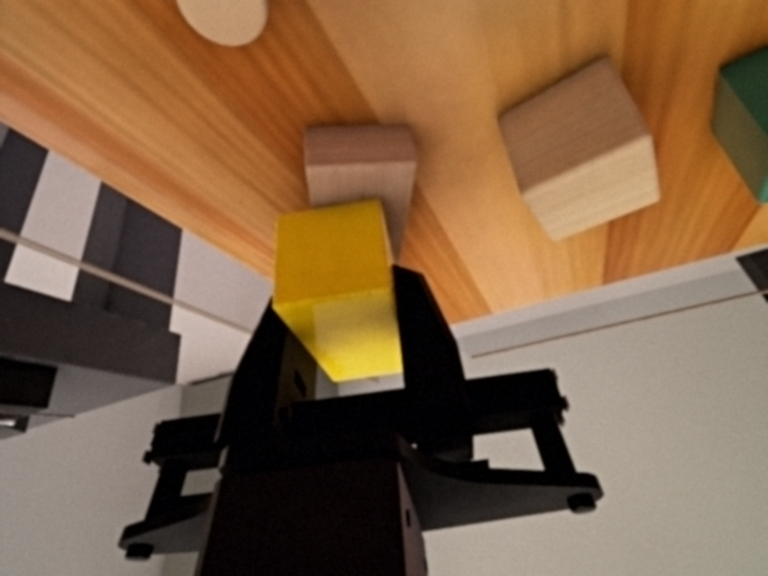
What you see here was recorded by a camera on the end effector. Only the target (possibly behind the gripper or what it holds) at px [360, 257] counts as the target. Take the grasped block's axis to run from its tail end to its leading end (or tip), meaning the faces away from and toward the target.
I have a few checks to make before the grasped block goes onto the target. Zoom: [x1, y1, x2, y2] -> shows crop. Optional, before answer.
[180, 100, 520, 440]
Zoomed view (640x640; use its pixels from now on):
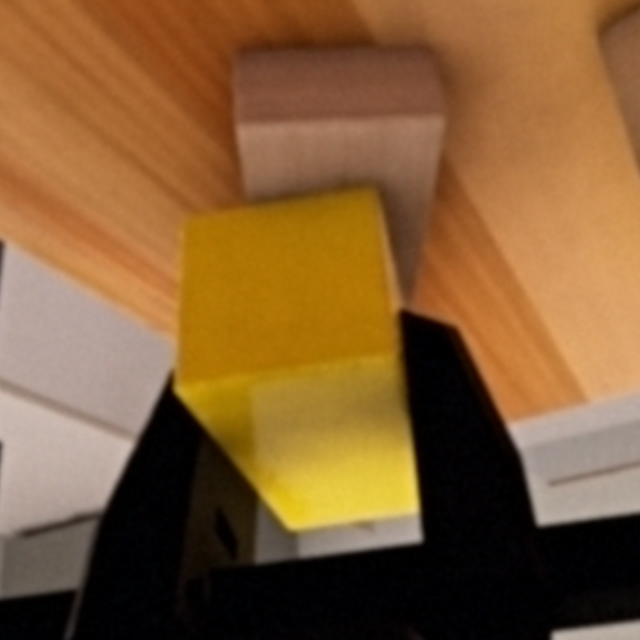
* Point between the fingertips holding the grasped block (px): [325, 373]
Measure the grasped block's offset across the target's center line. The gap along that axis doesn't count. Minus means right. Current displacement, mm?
3.8 mm
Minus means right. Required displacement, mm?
-3.8 mm
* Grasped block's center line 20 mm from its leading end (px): [327, 408]
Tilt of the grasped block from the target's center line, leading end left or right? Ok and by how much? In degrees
Right, 1 degree
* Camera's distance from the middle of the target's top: 14.3 cm
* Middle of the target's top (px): [340, 296]
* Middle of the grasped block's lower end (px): [320, 310]
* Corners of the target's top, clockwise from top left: [232, 126], [451, 117], [399, 389], [276, 399]
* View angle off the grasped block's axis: 56 degrees
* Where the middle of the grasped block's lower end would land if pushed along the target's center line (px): [319, 296]
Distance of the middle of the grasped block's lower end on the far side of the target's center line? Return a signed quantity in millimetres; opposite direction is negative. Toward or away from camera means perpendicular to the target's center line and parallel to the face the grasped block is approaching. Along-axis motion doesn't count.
-0.5
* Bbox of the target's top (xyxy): [232, 117, 451, 399]
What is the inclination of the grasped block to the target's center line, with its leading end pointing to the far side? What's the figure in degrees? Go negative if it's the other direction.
4
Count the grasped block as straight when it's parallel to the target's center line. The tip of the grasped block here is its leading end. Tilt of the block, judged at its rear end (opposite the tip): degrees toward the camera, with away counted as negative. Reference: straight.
4°
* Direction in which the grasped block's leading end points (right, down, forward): [-0.10, -0.86, 0.51]
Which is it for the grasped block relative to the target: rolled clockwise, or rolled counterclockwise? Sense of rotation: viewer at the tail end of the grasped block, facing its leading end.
Counterclockwise
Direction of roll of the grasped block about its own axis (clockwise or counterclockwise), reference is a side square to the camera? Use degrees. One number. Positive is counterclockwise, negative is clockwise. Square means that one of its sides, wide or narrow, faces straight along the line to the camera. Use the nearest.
10
